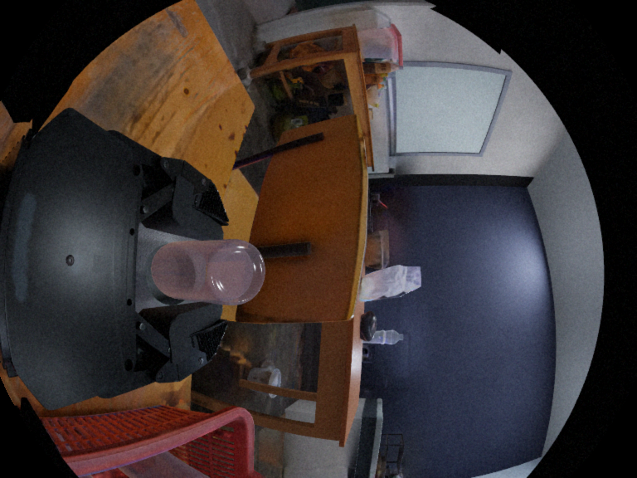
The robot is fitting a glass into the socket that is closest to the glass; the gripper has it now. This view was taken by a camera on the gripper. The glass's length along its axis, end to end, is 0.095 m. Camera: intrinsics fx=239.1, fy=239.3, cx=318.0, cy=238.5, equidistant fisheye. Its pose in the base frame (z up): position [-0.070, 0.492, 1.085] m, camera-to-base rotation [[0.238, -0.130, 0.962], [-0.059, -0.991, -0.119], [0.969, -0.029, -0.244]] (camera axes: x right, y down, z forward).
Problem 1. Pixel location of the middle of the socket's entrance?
(173, 275)

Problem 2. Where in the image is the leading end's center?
(181, 270)

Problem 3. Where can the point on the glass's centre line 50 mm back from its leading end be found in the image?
(207, 272)

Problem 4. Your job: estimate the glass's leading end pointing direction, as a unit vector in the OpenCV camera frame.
[-0.86, 0.07, 0.51]

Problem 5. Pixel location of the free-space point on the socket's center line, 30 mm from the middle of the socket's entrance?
(193, 277)

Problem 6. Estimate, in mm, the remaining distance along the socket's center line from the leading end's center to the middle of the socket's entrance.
12.7 mm

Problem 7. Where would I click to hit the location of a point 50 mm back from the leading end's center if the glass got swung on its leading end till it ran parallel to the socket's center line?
(219, 272)

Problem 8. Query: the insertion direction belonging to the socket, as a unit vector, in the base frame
[0.00, 0.00, -1.00]

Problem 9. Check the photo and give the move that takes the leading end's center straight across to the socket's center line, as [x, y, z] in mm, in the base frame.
[-1.7, -6.1, 0.0]

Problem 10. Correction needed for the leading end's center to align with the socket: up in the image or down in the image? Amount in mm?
Down, 6.3 mm

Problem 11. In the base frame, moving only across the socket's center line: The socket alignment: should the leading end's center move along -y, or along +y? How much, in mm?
-y, 6.1 mm

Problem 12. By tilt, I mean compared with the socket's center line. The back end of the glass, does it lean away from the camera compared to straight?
No

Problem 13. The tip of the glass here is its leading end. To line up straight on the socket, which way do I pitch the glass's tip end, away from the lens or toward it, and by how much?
Toward the lens, 17°
